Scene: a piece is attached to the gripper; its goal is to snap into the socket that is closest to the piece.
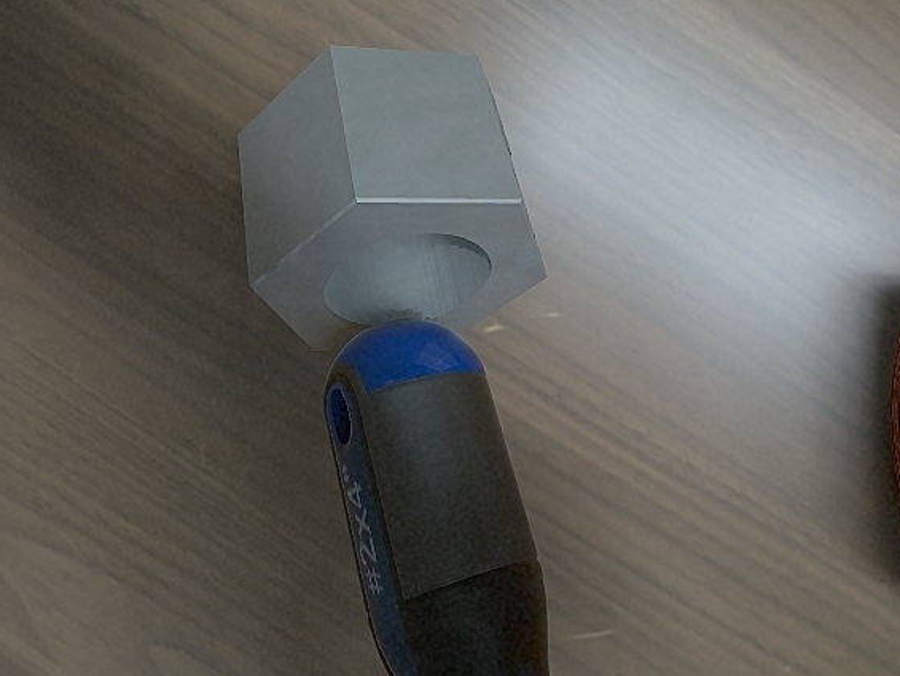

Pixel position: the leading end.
(389, 327)

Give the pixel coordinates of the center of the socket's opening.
(409, 283)

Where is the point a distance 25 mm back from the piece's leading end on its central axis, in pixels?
(418, 443)

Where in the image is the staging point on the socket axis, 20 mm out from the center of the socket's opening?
(425, 365)

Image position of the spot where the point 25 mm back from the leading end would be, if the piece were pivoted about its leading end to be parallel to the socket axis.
(409, 439)

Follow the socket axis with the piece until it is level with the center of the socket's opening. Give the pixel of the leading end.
(383, 292)

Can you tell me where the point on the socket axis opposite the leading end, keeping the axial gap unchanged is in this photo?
(416, 318)

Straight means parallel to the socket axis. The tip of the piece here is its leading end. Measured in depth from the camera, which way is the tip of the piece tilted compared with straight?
Toward the camera

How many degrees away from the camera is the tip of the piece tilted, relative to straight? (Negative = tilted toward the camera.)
-10°

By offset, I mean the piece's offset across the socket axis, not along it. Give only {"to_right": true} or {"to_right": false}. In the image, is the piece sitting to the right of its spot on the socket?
{"to_right": false}

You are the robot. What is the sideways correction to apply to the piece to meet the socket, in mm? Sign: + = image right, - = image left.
+5.9 mm

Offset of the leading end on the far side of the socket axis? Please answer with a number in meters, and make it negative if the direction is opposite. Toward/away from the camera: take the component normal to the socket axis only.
+0.0018

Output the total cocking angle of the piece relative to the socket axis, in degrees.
11
